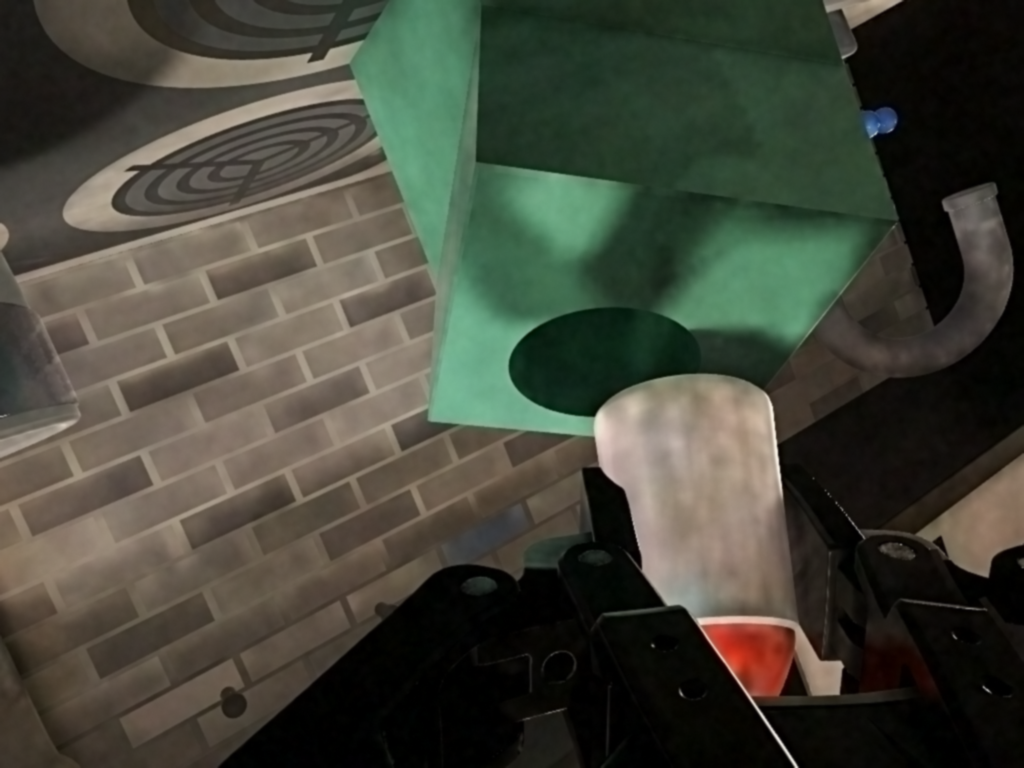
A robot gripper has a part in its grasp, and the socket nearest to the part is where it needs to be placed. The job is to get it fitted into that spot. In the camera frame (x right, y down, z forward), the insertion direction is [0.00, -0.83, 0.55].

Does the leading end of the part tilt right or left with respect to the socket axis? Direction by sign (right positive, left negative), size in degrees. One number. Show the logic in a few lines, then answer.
Leading end at (680,409)
30 mm back along its center line: (698,552)
If it were straight, that would be at (698,546)
The difference has a component of 0.9 px right
At about 5.42 px/mm, that's 0.9 / 5.42 = 0.2 mm
Its rear end leans asin(0.2 / 30) = 0° that way
So: 0
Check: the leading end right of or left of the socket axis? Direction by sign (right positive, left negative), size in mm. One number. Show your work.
Leading end at (680,409), socket at (604,367)
Gap along the axis ≈ 5.9 mm
Pushed straight in, it lands at (677,385)
Its miss has a component of 70.9 px right
Scale that way ≈ 4.9 px/mm
Offset = 70.9 / 4.9 = 14.5 mm
So: 14.5
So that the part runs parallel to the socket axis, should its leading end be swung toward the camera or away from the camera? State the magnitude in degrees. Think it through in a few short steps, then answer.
If it were straight, the part would be seen about 59° from end-on
It's seen about 66° from end-on
Its rear end leans 66 - 59 = 7° away from the camera, so its leading end points toward the camera
So: away, 7 deg
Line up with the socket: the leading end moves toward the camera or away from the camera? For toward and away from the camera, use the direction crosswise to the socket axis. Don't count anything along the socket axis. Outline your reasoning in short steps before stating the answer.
Leading end at (680,409), socket at (604,367)
Gap along the axis ≈ 5.9 mm
Pushed straight in, it lands at (677,385)
Its miss has a component of 25.1 px away from the camera
Scale that way ≈ 2.67 px/mm
Offset = 25.1 / 2.67 = 9.4 mm
So: toward
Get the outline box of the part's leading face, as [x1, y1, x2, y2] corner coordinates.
[594, 369, 768, 442]
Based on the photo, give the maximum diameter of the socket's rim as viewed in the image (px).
192 px
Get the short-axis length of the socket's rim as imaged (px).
109 px
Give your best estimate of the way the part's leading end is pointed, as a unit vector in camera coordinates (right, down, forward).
[-0.03, -0.89, 0.45]
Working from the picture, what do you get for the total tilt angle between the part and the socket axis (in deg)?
7 deg
